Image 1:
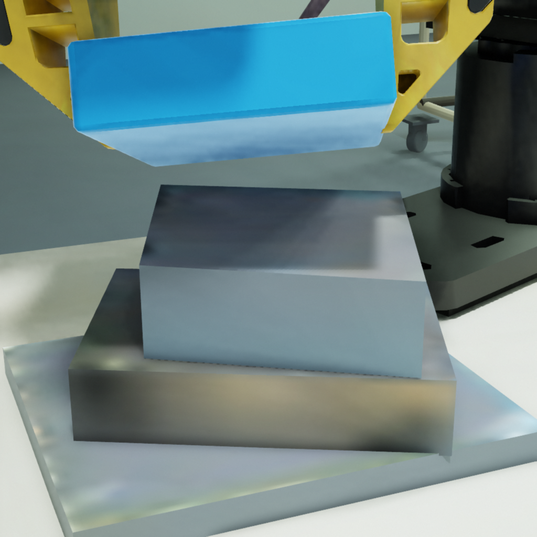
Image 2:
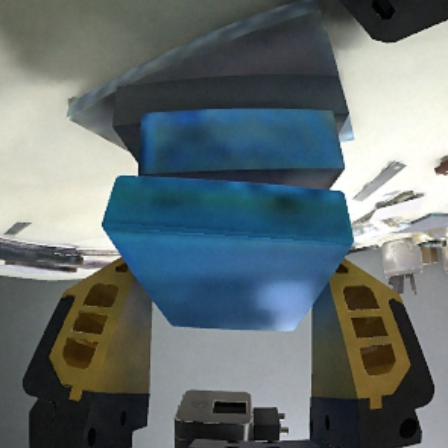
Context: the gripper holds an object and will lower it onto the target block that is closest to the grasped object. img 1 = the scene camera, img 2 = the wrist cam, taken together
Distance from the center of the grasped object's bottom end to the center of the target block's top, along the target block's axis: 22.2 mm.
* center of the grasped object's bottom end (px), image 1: [249, 142]
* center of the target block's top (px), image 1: [276, 226]
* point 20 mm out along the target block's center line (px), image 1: [276, 150]
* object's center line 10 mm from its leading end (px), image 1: [246, 101]
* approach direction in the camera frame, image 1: [0.01, 0.93, 0.36]
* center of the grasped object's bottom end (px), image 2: [232, 255]
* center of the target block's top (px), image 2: [244, 203]
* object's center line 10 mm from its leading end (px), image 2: [231, 278]
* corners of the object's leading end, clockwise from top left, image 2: [116, 174], [348, 179], [293, 298], [171, 294]
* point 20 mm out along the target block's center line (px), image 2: [248, 249]
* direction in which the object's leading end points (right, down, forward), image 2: [0.05, -0.84, 0.54]
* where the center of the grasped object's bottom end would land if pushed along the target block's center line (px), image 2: [229, 204]
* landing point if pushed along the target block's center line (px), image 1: [250, 226]

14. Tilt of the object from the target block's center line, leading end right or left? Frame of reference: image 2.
right

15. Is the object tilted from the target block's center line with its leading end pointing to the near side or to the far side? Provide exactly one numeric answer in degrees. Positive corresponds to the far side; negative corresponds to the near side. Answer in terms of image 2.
20

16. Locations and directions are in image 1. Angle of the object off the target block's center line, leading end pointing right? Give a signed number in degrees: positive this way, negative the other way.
4
